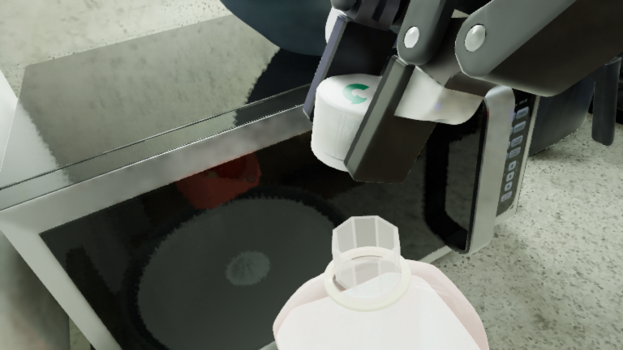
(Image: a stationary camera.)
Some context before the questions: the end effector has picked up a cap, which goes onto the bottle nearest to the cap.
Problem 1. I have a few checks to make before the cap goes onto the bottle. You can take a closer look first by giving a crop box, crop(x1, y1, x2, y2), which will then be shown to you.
crop(210, 40, 510, 340)
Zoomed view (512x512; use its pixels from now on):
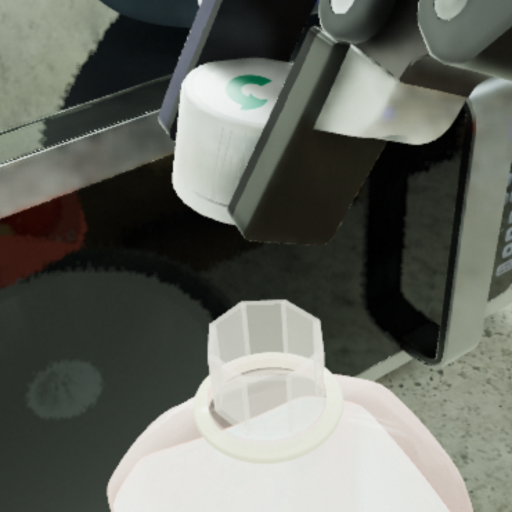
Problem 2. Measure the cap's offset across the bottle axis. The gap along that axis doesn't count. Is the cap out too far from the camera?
Yes
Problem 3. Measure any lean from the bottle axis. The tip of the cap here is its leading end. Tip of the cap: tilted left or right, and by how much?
Left by 10°
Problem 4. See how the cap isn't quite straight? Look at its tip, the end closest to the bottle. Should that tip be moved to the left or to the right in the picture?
Right
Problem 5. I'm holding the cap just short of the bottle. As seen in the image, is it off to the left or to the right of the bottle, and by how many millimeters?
To the left, 1.0 mm
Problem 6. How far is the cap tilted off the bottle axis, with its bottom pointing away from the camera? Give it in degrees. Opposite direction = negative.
4
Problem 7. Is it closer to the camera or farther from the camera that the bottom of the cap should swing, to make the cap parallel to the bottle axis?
Closer
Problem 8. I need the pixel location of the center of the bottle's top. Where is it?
(264, 338)
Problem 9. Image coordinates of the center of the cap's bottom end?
(248, 185)
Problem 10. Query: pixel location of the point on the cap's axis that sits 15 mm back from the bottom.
(257, 123)
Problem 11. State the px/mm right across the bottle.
4.8
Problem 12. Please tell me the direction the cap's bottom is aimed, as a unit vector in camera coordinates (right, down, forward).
[-0.04, 0.77, 0.64]
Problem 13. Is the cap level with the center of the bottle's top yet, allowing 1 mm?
No
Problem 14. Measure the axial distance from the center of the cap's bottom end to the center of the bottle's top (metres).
0.0260
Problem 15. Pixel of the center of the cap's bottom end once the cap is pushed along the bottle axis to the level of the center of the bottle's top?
(255, 280)
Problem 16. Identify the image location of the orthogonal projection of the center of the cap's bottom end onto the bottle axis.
(257, 239)
